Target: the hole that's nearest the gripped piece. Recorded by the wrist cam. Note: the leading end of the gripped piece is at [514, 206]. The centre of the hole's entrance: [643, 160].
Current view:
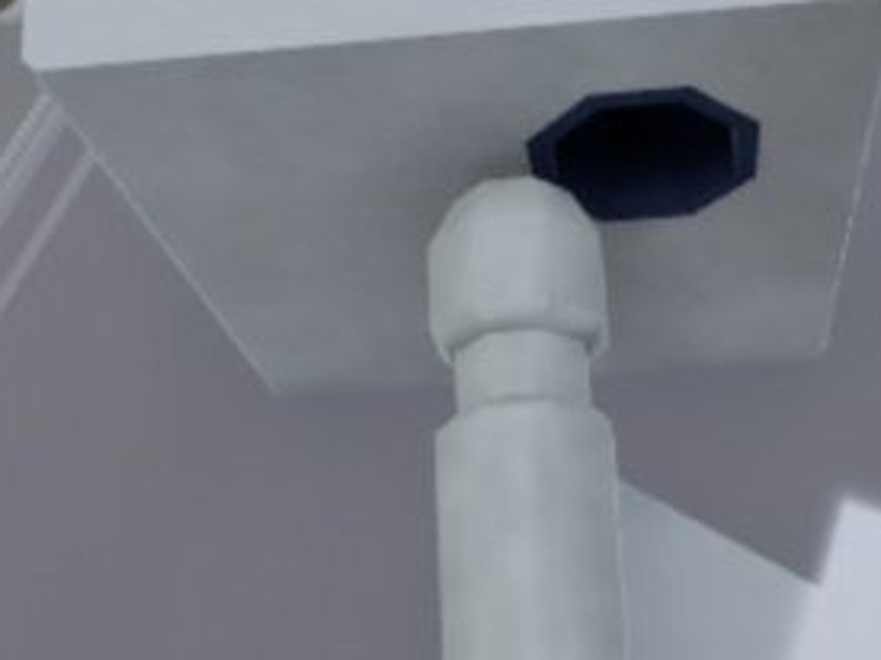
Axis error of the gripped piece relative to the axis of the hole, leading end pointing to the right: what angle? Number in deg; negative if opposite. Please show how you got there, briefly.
Leading end at [514, 206]
30 mm back along its center line: [535, 611]
If it were straight, that would be at [526, 610]
The difference has a component of 8.6 px to the right
At about 14.75 px/mm, that's 8.6 / 14.75 = 0.6 mm
Its rear end leans asin(0.6 / 30) = 1° that way, so its leading end points to the left
Final answer: -1

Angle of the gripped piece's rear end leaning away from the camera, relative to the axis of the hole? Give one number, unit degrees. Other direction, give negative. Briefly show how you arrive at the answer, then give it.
Leading end at [514, 206]
30 mm back along its center line: [535, 611]
If it were straight, that would be at [526, 610]
The difference has a component of 1.9 px further from the camera
At about 3.69 px/mm, that's 1.9 / 3.69 = 0.5 mm
Its rear end leans asin(0.5 / 30) = 1° that way, so its leading end points nearer to the camera
Final answer: +1

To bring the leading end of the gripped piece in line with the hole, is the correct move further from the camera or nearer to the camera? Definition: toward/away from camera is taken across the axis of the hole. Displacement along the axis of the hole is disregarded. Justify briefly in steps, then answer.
Leading end at [514, 206], hole at [643, 160]
Gap along the axis ≈ 5.2 mm
Pushed straight in, it lands at [512, 141]
Its miss has a component of 24.8 px nearer to the camera
Scale that way ≈ 7.75 px/mm
Offset = 24.8 / 7.75 = 3.2 mm
Final answer: further
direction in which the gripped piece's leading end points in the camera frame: [-0.05, -0.98, 0.19]
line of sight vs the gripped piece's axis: 61°
